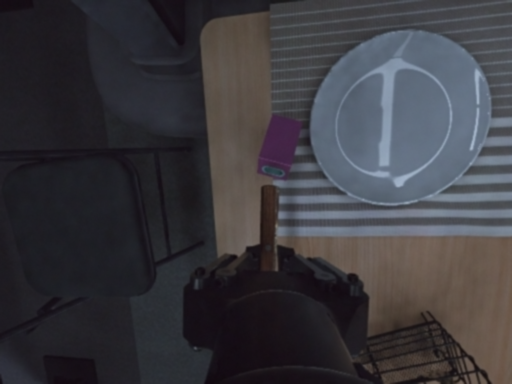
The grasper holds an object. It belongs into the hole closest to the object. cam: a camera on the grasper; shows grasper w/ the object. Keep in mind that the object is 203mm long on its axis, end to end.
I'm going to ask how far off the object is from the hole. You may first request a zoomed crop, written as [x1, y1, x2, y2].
[220, 140, 320, 240]
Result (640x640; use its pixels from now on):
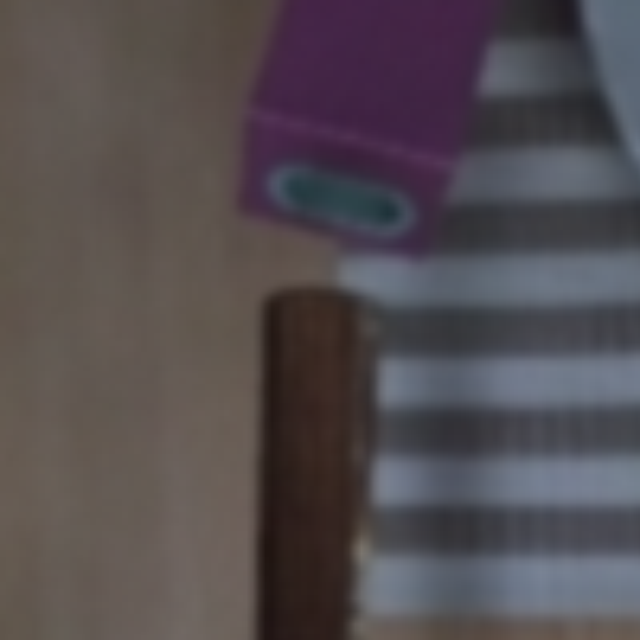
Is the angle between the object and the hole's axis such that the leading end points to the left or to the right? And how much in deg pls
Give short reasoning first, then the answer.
Leading end at [322, 288]
50 mm back along its center line: [310, 601]
If it were straight, that would be at [239, 583]
The difference has a component of 75.8 px to the right
At about 6.52 px/mm, that's 75.8 / 6.52 = 11.6 mm
Its tail end leans asin(11.6 / 50) = 13° that way, so its leading end points to the left
Final answer: Left, 13 degrees
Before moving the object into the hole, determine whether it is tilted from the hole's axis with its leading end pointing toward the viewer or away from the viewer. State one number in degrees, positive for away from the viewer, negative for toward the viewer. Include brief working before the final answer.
If it were straight, the object would be seen about 66° from end-on
It's seen about 81° from end-on
Its tail end leans 81 - 66 = 15° away from the viewer, so its leading end points toward the viewer
Final answer: -15
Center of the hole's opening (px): [341, 201]
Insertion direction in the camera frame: [0.27, -0.89, 0.36]
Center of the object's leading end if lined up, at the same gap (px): [314, 294]
